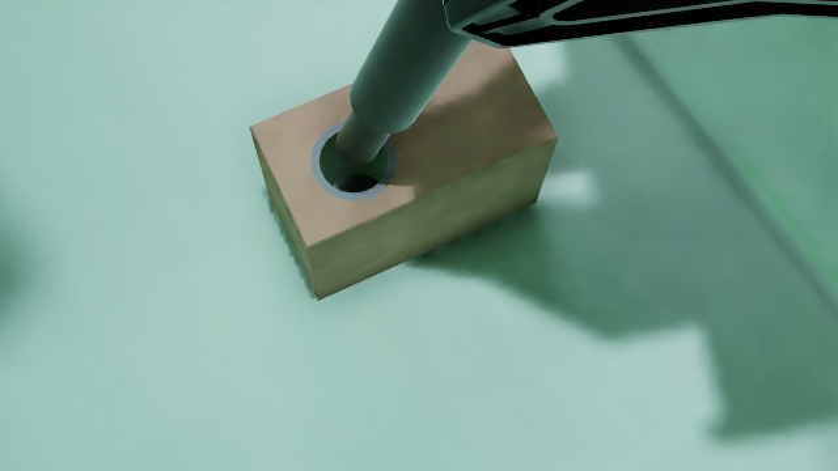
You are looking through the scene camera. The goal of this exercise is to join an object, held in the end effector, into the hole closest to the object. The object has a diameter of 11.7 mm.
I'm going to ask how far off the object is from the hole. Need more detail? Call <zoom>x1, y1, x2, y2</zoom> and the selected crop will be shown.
<zoom>230, 0, 450, 220</zoom>
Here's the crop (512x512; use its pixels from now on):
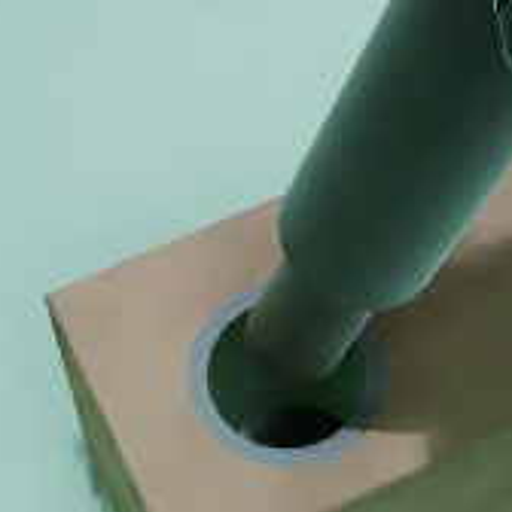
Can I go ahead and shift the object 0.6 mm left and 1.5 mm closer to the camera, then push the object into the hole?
Not yet. Swing the object's upper end 13.1° left and 3.7° farther from the camera, pivoting on its bottom. Then make that move, and push it straight in.
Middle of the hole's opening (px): [287, 373]
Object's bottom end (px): [292, 340]
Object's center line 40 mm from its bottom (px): [419, 137]
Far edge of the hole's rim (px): [281, 299]
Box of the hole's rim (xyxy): [206, 299, 367, 449]
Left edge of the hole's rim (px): [206, 379]
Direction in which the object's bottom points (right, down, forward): [-0.25, 0.25, 0.93]
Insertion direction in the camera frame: [-0.02, 0.31, 0.95]
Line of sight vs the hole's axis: 21.4°
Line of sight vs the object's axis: 22.5°
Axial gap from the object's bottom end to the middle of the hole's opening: 3.3 mm
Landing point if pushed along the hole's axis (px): [293, 355]
